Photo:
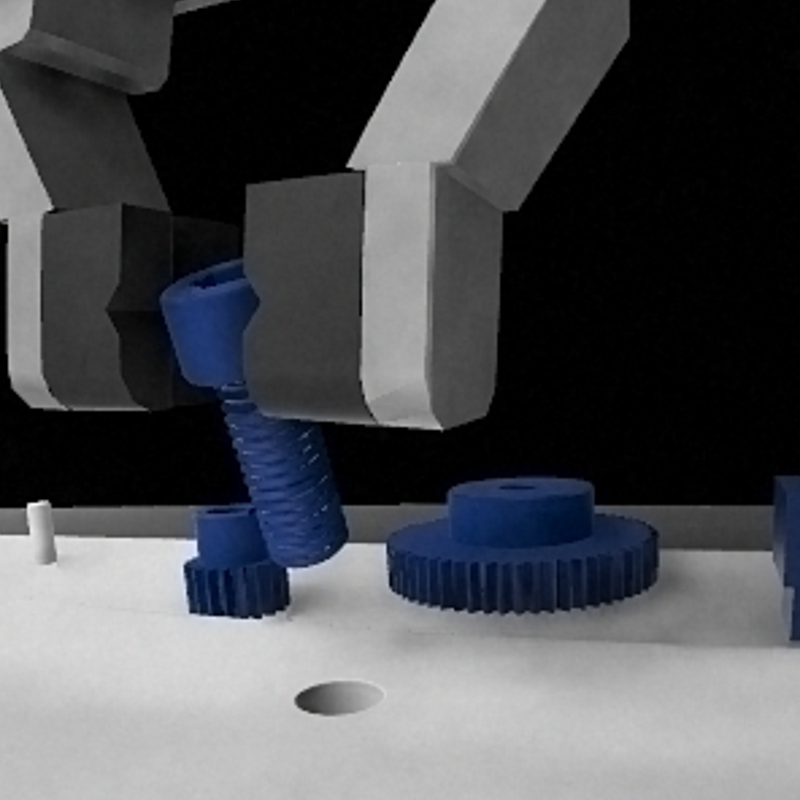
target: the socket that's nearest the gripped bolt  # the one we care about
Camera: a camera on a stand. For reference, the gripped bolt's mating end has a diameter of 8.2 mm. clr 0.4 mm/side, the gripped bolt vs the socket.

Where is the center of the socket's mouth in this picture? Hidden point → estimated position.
(339, 696)

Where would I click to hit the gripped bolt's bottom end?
(309, 543)

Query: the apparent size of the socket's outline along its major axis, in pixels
86 px

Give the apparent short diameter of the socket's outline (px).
33 px

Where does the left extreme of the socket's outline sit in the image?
(295, 699)

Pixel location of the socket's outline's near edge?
(341, 713)

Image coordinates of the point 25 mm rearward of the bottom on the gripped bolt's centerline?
(239, 304)

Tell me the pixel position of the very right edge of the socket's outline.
(383, 691)

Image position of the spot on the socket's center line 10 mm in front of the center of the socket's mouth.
(331, 603)

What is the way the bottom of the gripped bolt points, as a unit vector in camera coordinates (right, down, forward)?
[0.19, 0.83, 0.53]

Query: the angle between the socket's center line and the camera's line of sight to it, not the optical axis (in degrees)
68°

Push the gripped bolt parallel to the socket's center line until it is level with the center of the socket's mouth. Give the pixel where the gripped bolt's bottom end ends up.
(323, 692)

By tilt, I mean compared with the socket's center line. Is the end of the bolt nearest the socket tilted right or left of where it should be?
right

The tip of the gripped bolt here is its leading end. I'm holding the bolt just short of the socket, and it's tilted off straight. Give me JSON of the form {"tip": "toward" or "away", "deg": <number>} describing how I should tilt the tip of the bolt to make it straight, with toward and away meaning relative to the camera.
{"tip": "toward", "deg": 21}

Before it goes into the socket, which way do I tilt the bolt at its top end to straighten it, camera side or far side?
Far side

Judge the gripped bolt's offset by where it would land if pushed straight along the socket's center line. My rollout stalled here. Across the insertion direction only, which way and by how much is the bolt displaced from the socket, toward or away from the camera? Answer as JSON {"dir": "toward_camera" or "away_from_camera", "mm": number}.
{"dir": "away_from_camera", "mm": 1.3}

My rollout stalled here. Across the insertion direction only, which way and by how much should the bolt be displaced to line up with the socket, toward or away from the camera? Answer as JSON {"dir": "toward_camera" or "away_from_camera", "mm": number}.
{"dir": "toward_camera", "mm": 1.3}

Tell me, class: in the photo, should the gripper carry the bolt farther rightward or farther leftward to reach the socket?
It should carry it farther rightward.

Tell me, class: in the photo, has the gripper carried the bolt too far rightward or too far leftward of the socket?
It has carried it too far leftward.
